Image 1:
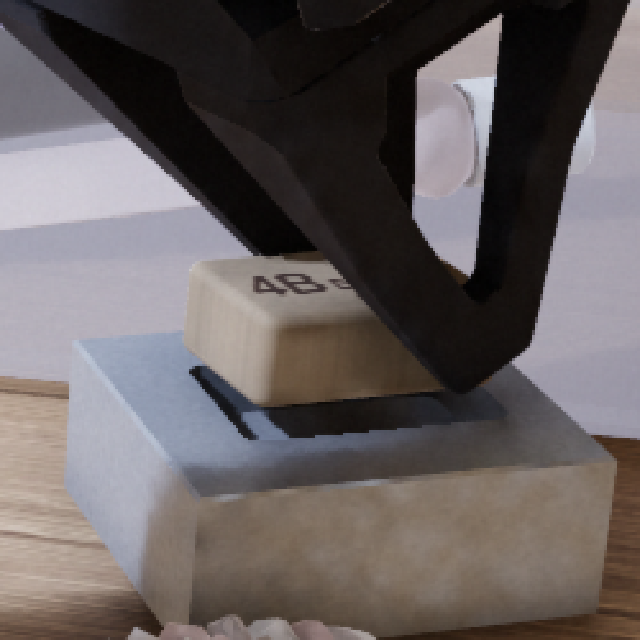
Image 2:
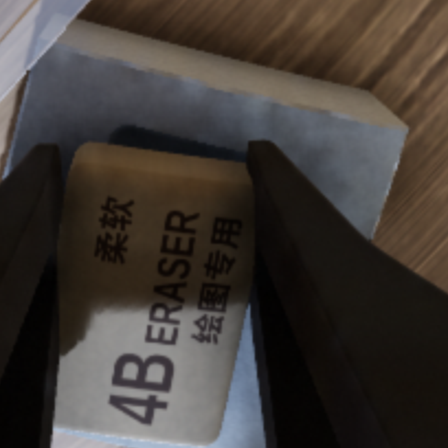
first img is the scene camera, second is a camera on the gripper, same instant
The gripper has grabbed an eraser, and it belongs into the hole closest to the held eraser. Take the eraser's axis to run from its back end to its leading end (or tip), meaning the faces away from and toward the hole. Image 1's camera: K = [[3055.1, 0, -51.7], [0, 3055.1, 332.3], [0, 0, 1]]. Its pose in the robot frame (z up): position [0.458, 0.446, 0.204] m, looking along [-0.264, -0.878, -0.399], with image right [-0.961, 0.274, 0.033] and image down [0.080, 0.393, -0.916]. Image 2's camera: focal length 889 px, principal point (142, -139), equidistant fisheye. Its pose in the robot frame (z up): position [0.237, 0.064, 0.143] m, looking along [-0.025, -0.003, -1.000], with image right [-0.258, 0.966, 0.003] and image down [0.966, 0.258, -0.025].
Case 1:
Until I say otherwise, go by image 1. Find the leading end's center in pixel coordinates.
(335, 367)

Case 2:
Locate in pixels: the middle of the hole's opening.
(347, 391)

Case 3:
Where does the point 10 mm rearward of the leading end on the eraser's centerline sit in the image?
(343, 302)

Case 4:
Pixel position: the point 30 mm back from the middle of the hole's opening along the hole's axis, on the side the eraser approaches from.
(365, 195)

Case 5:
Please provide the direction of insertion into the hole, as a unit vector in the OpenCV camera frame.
[-0.03, 0.92, 0.40]

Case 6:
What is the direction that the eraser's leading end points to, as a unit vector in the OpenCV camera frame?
[-0.07, 0.93, 0.36]

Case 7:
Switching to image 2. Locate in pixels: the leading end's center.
(147, 279)

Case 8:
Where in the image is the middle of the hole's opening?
(167, 270)

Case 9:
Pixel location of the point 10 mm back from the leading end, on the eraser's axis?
(147, 307)

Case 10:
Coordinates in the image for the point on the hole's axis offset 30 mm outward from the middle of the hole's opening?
(175, 378)

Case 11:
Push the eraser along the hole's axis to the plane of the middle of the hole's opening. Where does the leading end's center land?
(147, 271)

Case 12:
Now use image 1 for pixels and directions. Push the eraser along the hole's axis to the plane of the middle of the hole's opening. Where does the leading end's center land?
(334, 384)

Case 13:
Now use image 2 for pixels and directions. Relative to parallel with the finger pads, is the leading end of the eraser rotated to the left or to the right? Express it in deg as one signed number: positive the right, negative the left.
0

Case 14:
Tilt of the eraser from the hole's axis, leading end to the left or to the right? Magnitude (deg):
right, 1°

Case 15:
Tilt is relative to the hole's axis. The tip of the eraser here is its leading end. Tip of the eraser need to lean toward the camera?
Yes

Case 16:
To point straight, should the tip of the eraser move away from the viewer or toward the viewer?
toward

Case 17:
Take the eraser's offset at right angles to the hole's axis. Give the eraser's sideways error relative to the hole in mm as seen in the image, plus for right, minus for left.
-2.8 mm

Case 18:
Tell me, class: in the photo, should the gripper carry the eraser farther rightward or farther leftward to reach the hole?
It should carry it farther rightward.

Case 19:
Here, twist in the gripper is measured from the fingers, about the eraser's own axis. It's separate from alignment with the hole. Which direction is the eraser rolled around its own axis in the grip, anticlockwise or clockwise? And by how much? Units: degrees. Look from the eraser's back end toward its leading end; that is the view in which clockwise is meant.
clockwise, 10°

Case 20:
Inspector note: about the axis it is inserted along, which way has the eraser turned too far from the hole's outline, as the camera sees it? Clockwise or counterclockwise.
counterclockwise

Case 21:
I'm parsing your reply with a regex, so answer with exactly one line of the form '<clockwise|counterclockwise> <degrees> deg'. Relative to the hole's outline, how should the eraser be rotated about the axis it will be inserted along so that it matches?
clockwise 6 deg

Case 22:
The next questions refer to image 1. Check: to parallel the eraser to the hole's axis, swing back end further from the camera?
no
